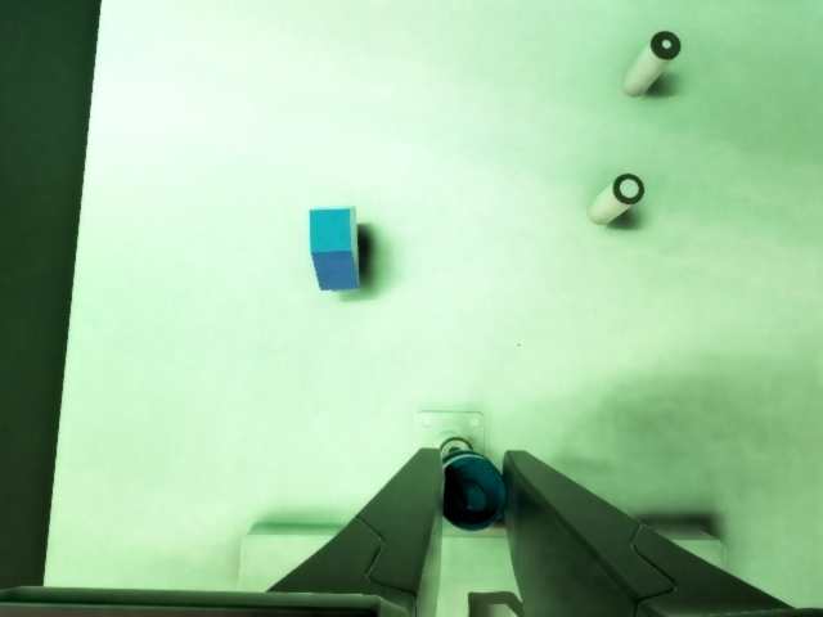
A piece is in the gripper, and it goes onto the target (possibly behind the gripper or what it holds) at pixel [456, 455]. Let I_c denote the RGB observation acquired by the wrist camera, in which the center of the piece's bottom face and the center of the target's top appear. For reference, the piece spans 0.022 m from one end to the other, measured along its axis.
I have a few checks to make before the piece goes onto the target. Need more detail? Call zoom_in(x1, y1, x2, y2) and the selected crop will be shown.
zoom_in(380, 390, 510, 520)
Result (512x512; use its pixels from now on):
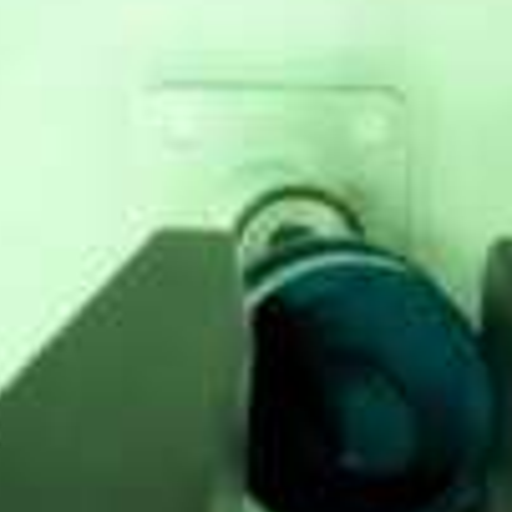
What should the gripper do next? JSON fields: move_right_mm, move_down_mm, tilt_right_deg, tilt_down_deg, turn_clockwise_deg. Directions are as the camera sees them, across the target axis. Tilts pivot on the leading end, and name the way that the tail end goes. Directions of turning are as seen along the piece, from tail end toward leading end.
{"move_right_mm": -1.2, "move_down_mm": -5.0, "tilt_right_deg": 2, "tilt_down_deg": 5, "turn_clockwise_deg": 0}
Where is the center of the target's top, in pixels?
[298, 258]
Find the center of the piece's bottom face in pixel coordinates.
[332, 368]
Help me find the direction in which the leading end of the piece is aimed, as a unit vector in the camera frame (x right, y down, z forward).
[0.01, 0.20, 0.98]
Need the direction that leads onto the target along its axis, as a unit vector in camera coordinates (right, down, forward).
[-0.02, 0.12, 0.99]
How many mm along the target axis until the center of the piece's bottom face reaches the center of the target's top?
Unclear from nearly end-on: probably 0 to 13 mm. A look from the side would help.
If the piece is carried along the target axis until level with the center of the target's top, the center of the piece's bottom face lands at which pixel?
[319, 346]
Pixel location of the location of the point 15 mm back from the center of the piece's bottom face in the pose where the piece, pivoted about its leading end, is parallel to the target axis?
[371, 432]
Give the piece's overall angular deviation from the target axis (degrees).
5
